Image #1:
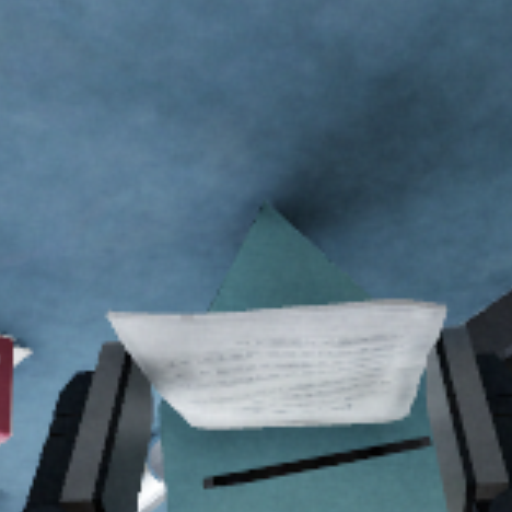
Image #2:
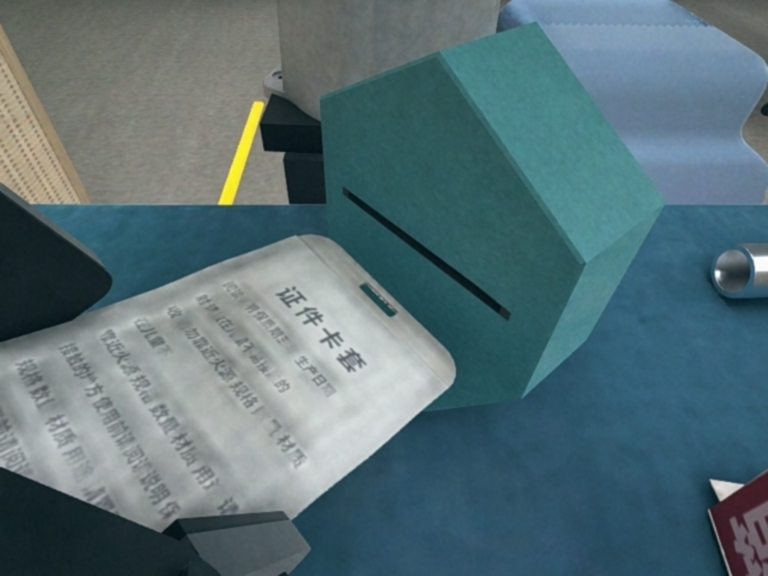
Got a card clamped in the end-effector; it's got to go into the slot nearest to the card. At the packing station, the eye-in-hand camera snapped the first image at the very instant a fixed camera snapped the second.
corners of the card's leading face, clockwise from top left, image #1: [210, 425], [387, 418], [388, 422], [210, 429]

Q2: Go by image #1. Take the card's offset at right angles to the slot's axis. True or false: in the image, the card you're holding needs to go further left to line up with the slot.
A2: False

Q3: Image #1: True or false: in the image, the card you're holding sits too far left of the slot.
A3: True
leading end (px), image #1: [299, 424]

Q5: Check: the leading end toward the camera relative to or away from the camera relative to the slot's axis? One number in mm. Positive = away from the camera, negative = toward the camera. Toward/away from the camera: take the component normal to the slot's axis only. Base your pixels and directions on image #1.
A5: 5

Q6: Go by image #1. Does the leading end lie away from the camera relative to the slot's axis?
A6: yes
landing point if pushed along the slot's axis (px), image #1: [298, 442]
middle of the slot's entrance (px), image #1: [319, 462]
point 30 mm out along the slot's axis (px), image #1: [322, 418]
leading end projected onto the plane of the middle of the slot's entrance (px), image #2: [424, 271]
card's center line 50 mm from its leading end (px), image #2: [214, 388]
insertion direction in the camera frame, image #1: [-0.01, 0.64, 0.77]
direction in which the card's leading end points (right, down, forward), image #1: [0.05, 0.46, 0.89]
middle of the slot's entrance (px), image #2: [415, 244]
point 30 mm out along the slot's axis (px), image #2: [324, 296]

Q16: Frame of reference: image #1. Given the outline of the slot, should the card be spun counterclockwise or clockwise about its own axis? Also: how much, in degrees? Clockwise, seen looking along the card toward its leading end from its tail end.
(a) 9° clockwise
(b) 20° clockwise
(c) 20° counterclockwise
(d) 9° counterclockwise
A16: d
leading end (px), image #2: [388, 293]

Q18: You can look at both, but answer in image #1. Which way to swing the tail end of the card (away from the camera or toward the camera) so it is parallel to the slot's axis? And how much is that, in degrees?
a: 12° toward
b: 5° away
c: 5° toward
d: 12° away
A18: d
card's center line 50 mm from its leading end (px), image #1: [289, 379]

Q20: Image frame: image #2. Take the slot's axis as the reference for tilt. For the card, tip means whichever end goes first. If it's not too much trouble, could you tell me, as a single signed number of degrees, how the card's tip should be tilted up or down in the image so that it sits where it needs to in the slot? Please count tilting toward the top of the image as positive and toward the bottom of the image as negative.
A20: +2°
